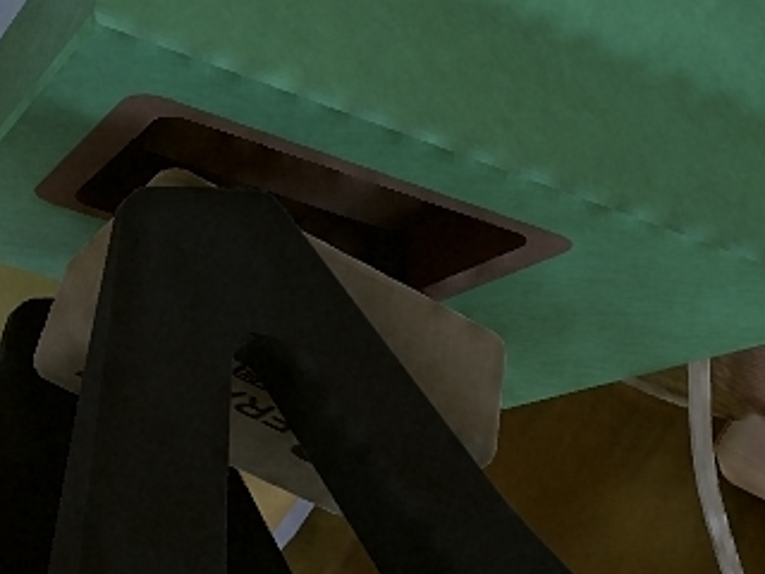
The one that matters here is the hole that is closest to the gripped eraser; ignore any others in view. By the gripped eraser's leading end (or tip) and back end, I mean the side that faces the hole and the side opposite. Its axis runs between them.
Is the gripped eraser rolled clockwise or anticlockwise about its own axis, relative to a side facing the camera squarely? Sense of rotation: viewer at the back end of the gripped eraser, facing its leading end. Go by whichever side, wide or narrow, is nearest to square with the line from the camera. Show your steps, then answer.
Across its leading end, its midline runs from (113, 210) to (439, 375)
Square to the camera, that would run from (95, 250) to (474, 343)
So it's rolled about 25° clockwise
Answer: Clockwise
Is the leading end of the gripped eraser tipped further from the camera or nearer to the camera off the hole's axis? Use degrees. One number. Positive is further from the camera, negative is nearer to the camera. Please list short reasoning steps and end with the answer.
If it were straight, the gripped eraser would be seen about 71° from end-on
It's seen about 59° from end-on
Its back end leans 71 - 59 = 12° nearer to the camera, so its leading end points further from the camera
Answer: 12
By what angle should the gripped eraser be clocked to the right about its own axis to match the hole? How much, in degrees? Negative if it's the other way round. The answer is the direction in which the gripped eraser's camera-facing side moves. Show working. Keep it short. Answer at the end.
Across its leading end, its midline runs from (113, 210) to (439, 375)
Matched to the hole, that would run from (111, 212) to (441, 374)
So it's rolled about 1° to the right
Answer: -1
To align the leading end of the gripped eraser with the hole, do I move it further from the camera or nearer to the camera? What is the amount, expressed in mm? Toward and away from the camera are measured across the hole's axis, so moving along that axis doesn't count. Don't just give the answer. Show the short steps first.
Leading end at (282, 296), hole at (294, 219)
Gap along the axis ≈ 7.2 mm
Pushed straight in, it lands at (291, 229)
Its miss has a component of 11.1 px further from the camera
Scale that way ≈ 3.75 px/mm
Offset = 11.1 / 3.75 = 3.0 mm
Answer: Nearer, 3.0 mm
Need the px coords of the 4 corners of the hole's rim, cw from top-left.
(67, 199), (164, 110), (538, 239), (392, 301)
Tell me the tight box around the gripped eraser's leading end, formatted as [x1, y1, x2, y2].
[64, 153, 517, 409]
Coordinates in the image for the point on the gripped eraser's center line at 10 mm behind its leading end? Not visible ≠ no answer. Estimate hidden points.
(261, 384)
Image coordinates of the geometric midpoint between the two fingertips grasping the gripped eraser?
(130, 250)
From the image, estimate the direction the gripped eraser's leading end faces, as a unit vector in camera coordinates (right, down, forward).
[0.24, -0.77, 0.59]
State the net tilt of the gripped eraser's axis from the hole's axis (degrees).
13 degrees
